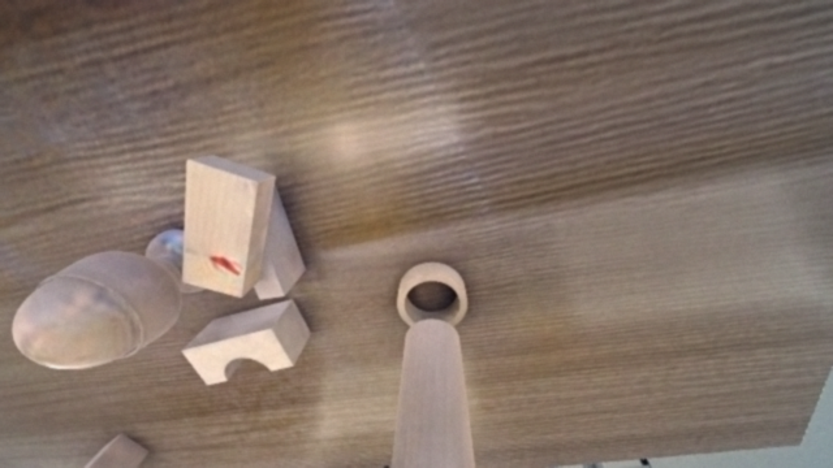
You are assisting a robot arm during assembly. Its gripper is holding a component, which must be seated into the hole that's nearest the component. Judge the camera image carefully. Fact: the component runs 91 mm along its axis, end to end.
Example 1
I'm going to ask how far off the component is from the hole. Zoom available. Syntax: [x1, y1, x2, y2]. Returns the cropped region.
[300, 178, 590, 468]
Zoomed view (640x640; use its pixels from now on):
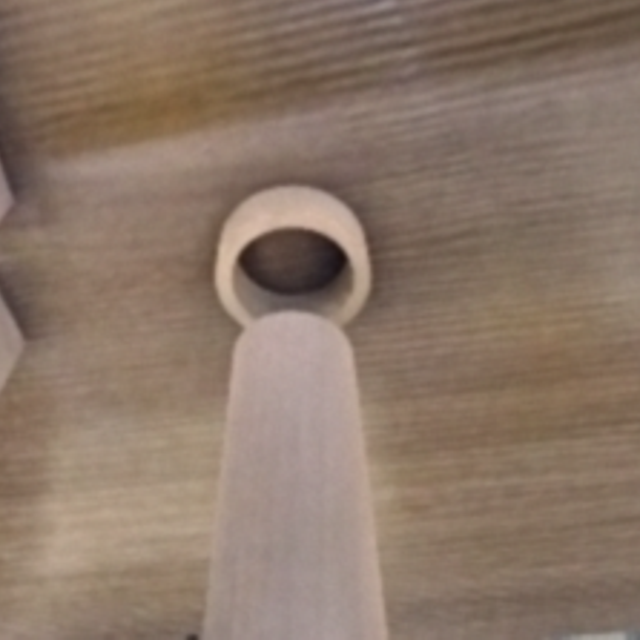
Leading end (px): (293, 358)
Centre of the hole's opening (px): (292, 279)
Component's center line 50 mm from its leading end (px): (293, 555)
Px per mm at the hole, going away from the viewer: 3.1
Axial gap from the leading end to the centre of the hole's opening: 14.7 mm
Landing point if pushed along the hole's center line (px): (292, 320)
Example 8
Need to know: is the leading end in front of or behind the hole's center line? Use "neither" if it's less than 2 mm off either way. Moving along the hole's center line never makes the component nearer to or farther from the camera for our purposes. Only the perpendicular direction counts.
Behind
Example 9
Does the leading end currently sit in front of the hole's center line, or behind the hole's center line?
Behind
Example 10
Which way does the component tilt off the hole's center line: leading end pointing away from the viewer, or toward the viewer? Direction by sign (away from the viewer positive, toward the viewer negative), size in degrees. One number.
-1
